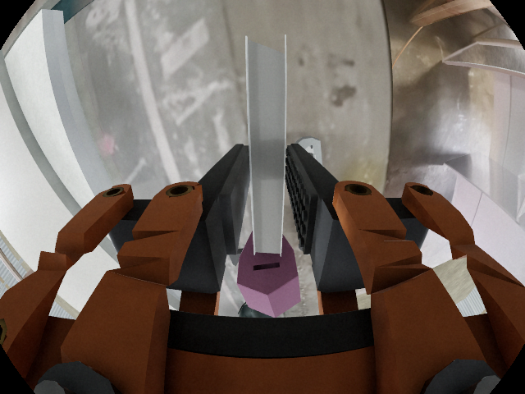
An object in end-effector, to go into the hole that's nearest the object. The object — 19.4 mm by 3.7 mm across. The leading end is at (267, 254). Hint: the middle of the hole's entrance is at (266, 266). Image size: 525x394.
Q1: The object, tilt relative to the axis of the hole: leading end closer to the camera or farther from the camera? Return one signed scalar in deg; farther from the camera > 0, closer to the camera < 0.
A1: -0.7

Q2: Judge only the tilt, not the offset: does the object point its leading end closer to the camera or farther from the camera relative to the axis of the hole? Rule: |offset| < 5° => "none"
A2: none

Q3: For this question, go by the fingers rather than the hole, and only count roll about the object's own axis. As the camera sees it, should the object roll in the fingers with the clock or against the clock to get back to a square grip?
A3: against the clock

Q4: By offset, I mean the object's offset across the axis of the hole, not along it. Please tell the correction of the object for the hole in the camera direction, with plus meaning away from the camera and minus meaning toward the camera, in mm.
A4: +2.5 mm

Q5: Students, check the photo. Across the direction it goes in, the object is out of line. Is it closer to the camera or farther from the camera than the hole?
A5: Closer

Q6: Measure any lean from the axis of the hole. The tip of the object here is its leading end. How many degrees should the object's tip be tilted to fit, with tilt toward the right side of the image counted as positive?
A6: 10.1°

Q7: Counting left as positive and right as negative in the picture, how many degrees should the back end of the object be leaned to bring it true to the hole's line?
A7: 10.1°

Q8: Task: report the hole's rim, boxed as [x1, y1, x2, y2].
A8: [253, 262, 279, 270]

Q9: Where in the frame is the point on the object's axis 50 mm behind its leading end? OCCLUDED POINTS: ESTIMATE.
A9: (267, 192)

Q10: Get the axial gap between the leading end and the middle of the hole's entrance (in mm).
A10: 16.1 mm

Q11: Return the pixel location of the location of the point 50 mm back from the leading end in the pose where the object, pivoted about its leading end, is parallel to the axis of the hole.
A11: (252, 195)

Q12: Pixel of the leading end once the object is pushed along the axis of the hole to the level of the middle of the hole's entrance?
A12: (271, 267)

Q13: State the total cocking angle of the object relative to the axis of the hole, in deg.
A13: 10.1°
